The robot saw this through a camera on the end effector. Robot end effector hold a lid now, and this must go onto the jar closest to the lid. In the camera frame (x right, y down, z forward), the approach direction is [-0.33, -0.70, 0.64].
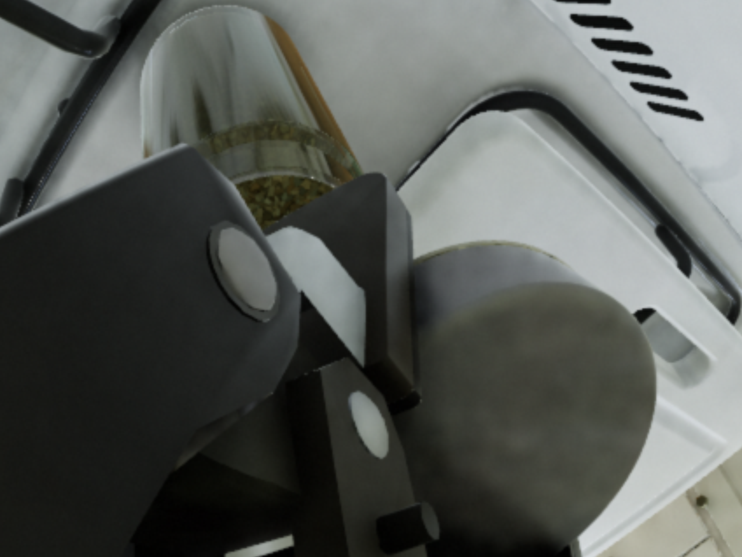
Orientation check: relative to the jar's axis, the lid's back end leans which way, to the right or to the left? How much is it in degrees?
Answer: 8° right

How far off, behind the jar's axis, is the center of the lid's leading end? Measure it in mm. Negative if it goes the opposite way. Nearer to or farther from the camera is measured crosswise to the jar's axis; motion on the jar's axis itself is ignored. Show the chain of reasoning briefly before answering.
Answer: Leading end at (460, 404), jar at (271, 265)
Gap along the axis ≈ 45.9 mm
Pushed straight on, it lands at (364, 207)
Its miss has a component of 19.5 px toward the viewer
Scale that way ≈ 4.39 px/mm
Offset = 19.5 / 4.39 = 4.4 mm
=> -4.4

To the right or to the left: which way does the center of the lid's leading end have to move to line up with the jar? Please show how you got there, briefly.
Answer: Leading end at (460, 404), jar at (271, 265)
Gap along the axis ≈ 45.9 mm
Pushed straight on, it lands at (364, 207)
Its miss has a component of 107.1 px to the right
Scale that way ≈ 5.65 px/mm
Offset = 107.1 / 5.65 = 19.0 mm
=> left

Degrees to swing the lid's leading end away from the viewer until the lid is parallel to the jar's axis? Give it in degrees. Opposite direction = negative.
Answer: -15

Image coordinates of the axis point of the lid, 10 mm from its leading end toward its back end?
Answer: (497, 446)

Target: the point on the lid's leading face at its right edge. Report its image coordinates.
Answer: (602, 329)

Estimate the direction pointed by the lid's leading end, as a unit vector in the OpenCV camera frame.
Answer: [-0.40, -0.46, 0.79]

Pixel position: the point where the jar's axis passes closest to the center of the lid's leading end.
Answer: (336, 473)

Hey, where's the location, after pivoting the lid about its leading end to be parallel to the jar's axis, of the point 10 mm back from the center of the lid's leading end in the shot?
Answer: (490, 464)
